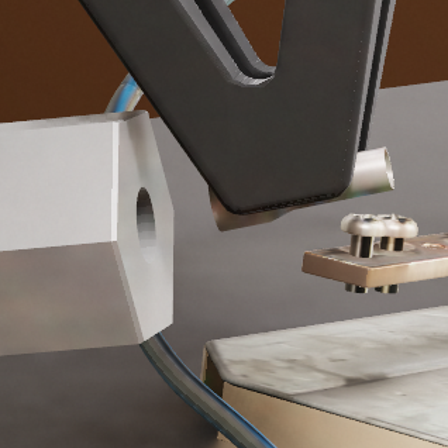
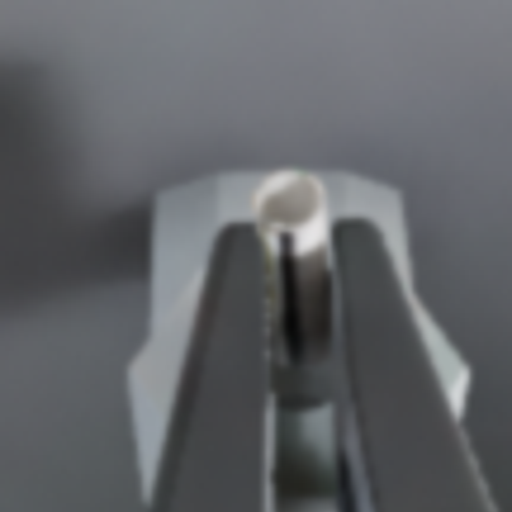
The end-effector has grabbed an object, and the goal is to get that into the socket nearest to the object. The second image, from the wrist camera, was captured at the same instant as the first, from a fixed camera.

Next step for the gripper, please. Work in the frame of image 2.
Swing the object's back end 3° right and 6° farther from the camera, pivoting on its leading end. Shift the object 2 mm farther from the camera. Then push it straight in.
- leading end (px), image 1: (215, 202)
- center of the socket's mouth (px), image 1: (146, 225)
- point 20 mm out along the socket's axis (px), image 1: (313, 209)
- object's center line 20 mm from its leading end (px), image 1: (383, 169)
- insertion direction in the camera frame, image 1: [-0.98, 0.08, 0.19]
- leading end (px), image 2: (300, 331)
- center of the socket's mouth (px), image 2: (298, 366)
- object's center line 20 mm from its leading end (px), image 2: (289, 204)
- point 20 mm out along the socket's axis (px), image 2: (302, 230)
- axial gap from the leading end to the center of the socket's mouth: 9 mm
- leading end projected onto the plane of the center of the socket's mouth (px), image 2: (299, 385)
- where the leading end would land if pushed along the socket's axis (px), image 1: (144, 209)
